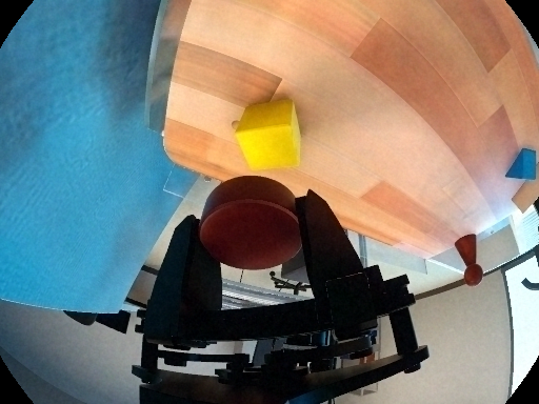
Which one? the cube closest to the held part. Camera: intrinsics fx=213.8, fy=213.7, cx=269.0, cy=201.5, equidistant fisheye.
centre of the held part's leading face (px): (252, 214)
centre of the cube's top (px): (268, 150)
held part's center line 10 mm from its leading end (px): (251, 230)
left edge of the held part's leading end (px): (205, 208)
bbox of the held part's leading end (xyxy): [205, 173, 299, 244]
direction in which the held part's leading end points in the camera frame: [-0.03, -0.64, 0.77]
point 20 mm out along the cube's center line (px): (262, 177)
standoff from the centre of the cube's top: 37.9 mm
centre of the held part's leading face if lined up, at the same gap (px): (256, 208)
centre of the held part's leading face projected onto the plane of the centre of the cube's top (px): (264, 156)
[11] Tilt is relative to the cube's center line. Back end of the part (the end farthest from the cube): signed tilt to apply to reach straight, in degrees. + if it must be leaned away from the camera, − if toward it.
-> 16°
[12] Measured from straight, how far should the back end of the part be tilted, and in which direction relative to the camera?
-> 16°, away from the camera
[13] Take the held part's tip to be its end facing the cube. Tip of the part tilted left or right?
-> Left
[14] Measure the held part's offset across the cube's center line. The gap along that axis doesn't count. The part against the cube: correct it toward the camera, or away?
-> toward the camera
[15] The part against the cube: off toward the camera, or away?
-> away
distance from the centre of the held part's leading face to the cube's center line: 5.1 mm
